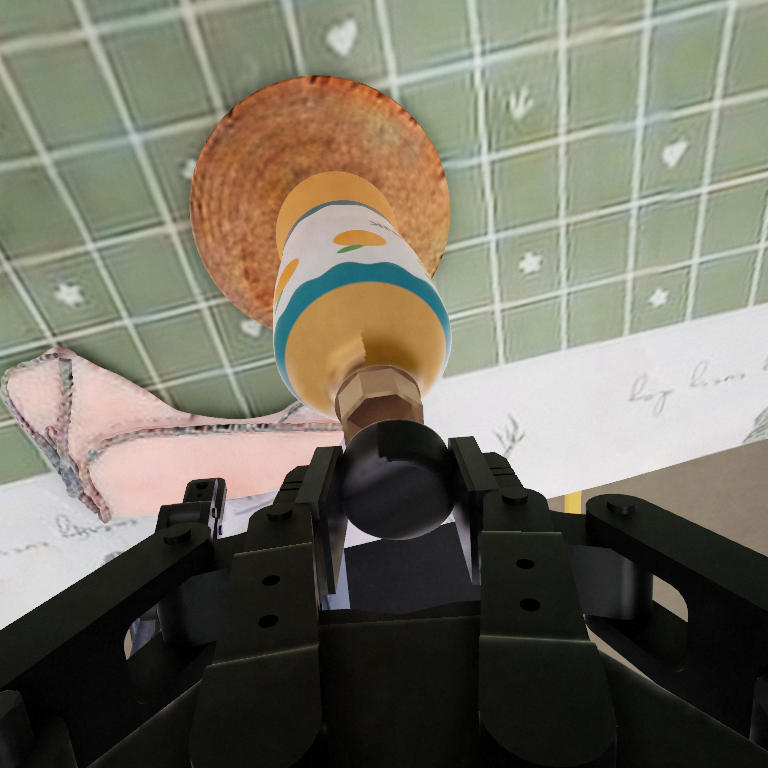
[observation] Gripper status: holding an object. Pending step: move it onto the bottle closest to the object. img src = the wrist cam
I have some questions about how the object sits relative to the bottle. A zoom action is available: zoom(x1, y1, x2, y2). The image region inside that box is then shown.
zoom(310, 370, 470, 530)
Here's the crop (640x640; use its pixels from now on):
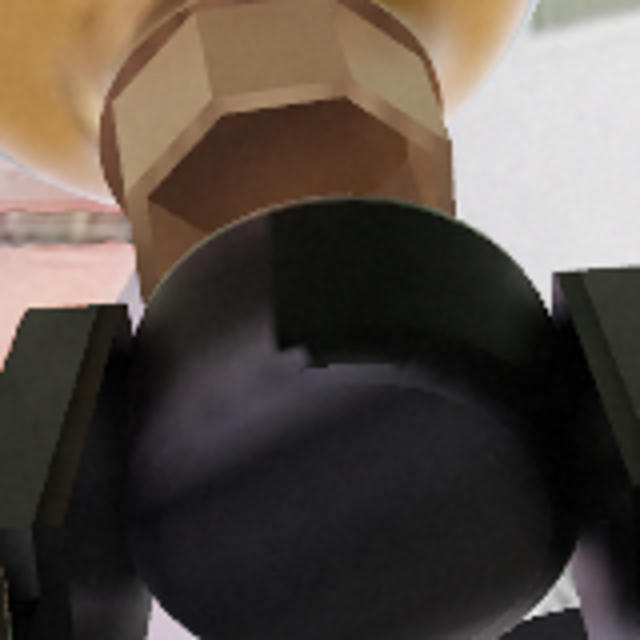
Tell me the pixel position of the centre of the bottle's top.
(293, 225)
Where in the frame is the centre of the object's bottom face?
(342, 354)
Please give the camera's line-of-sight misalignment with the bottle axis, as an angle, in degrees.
37
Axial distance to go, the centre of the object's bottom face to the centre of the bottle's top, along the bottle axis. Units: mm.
5.4 mm
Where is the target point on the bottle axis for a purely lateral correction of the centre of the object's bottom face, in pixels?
(305, 272)
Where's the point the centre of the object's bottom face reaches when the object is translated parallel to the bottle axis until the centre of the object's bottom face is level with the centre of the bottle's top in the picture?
(330, 306)
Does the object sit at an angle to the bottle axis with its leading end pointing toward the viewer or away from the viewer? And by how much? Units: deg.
2 deg away
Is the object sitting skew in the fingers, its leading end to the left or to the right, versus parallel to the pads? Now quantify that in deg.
1 deg left
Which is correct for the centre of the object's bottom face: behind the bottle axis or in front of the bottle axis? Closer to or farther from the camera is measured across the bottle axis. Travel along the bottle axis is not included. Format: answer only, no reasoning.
Behind
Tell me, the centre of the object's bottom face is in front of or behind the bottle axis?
Behind
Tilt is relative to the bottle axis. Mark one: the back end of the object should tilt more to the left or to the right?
right
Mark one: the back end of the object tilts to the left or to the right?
left
